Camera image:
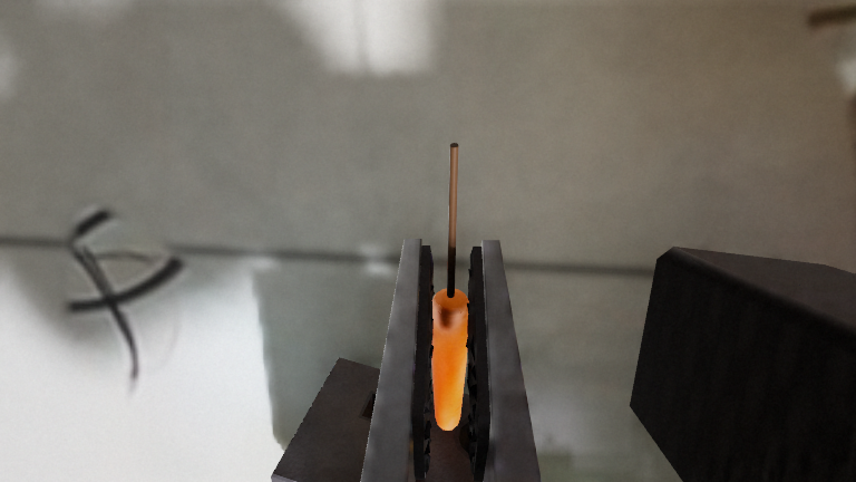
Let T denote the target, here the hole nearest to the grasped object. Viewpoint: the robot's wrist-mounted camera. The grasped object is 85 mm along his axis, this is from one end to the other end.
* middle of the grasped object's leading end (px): (447, 423)
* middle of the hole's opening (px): (480, 438)
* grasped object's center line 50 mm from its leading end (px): (451, 283)
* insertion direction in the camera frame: [-0.07, 0.80, 0.60]
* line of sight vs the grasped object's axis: 38°
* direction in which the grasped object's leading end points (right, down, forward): [0.00, 0.82, 0.57]
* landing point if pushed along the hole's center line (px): (446, 428)
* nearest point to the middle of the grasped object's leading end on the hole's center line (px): (481, 433)
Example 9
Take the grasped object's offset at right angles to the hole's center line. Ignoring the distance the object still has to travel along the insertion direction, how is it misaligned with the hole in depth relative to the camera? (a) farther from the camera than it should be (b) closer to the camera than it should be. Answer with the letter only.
a
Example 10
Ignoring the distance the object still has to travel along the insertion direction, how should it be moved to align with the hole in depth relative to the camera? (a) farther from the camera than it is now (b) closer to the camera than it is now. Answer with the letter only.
b
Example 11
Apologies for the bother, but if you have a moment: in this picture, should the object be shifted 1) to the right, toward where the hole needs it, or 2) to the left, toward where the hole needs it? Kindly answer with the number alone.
1
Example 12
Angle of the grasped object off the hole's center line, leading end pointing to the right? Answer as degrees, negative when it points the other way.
+4
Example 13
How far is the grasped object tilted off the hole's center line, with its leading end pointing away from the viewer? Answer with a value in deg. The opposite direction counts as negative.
-1
